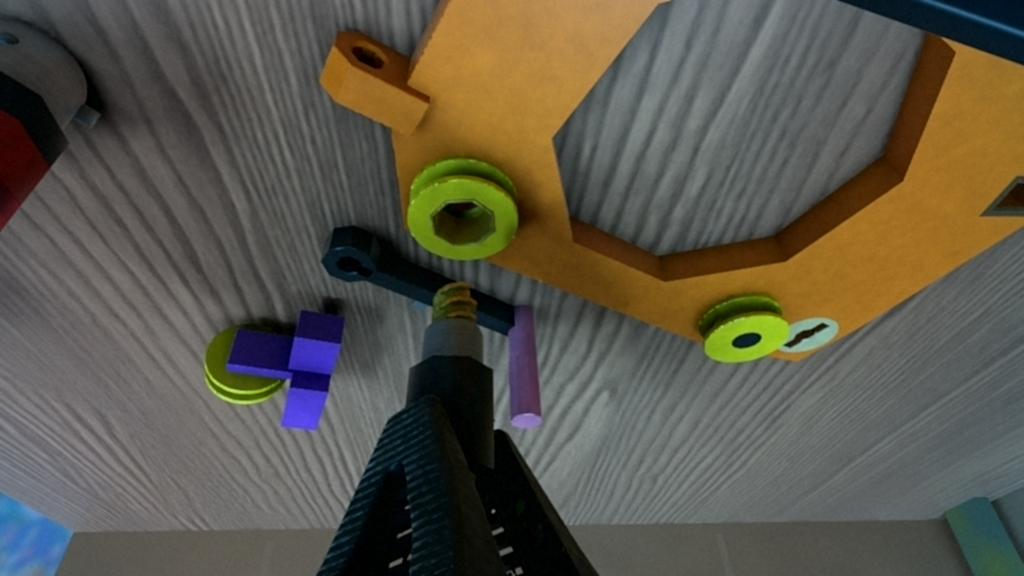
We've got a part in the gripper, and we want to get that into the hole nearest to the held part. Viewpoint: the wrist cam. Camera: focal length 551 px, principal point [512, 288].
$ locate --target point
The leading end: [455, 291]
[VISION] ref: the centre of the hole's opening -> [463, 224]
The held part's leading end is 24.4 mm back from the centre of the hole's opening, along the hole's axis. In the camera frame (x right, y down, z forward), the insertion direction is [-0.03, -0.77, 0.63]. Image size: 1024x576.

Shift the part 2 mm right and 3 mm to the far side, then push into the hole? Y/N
No. That move goes the wrong way. Move the part 2 mm right and 3 mm to the near side. Then push it straight in.
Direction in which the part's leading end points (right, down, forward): [-0.03, -0.77, 0.64]
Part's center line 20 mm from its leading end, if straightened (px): [453, 351]
